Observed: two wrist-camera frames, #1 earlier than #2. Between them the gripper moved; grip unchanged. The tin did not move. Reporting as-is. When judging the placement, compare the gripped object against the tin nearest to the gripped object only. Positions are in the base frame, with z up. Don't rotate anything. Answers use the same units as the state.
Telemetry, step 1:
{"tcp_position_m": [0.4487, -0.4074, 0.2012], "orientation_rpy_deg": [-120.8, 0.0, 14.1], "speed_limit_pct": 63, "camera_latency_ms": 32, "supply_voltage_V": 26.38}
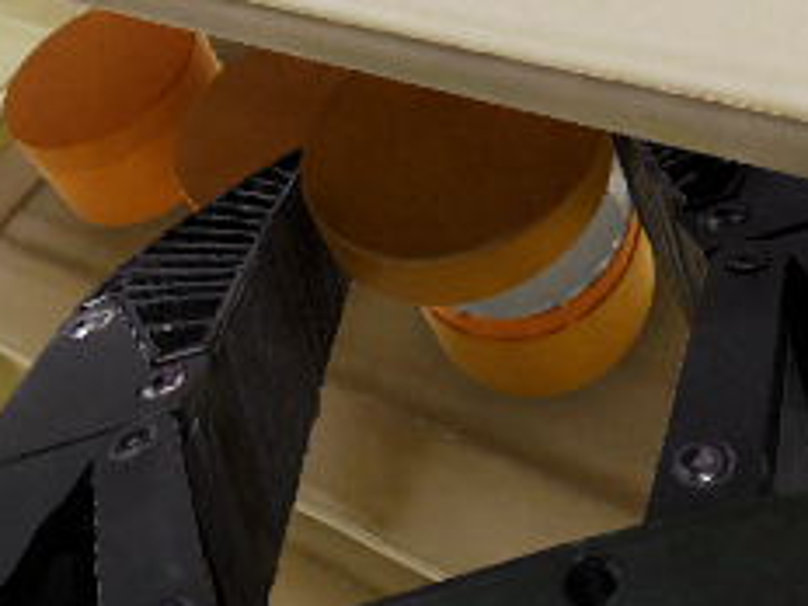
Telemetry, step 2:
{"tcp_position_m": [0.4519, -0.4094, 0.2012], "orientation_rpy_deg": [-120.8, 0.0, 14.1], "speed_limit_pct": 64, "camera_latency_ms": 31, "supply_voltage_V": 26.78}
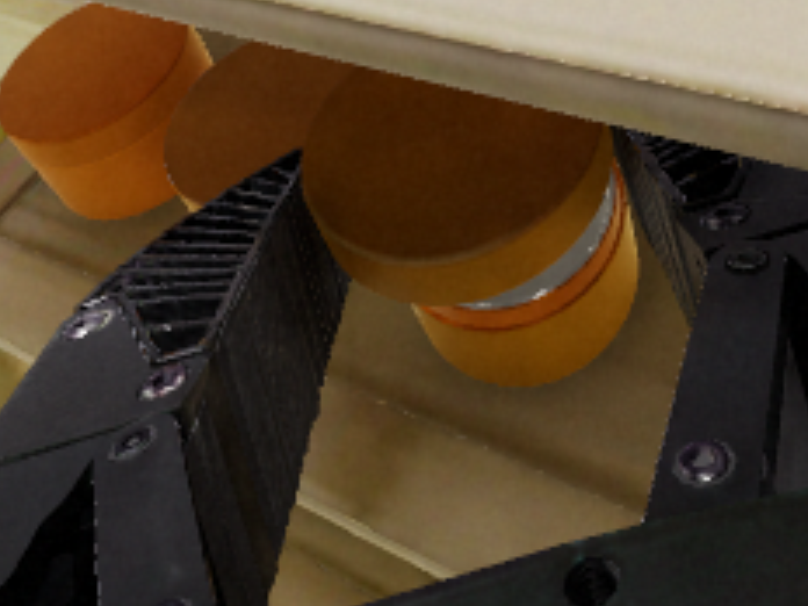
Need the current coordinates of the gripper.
[0.4519, -0.4094, 0.2012]
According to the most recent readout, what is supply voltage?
26.78 V
